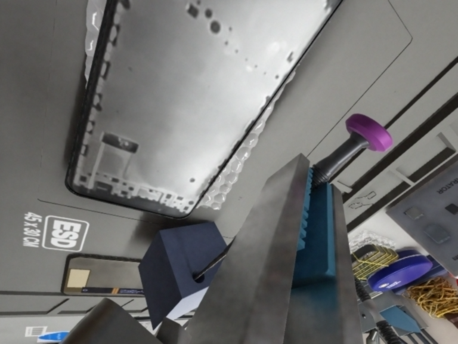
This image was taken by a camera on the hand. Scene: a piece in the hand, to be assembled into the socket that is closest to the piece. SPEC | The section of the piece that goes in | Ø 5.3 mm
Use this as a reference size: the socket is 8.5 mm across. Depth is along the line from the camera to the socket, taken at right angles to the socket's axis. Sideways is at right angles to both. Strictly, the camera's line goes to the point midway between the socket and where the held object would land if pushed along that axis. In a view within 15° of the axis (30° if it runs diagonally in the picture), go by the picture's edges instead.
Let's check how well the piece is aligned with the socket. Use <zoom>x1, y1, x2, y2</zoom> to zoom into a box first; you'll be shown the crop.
<zoom>150, 230, 250, 330</zoom>
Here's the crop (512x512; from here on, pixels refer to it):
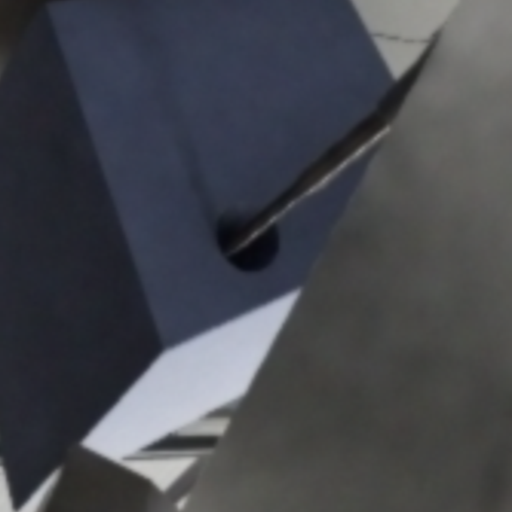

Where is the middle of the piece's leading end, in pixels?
[224, 252]

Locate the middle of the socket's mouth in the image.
[248, 235]

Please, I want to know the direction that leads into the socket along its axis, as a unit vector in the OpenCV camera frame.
[-0.51, 0.74, 0.45]

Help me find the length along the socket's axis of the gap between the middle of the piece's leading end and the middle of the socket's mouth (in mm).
0.3

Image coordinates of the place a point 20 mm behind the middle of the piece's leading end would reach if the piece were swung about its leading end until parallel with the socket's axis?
[301, 165]

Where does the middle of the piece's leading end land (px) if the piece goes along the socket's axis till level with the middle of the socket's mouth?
[223, 253]

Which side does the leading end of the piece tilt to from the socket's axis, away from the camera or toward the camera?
toward

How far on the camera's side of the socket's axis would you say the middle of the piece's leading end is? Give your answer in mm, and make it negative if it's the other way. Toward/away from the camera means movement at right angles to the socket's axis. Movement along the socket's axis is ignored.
4.0

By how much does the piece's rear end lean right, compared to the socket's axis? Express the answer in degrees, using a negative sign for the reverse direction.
6.6

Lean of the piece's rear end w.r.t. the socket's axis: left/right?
right
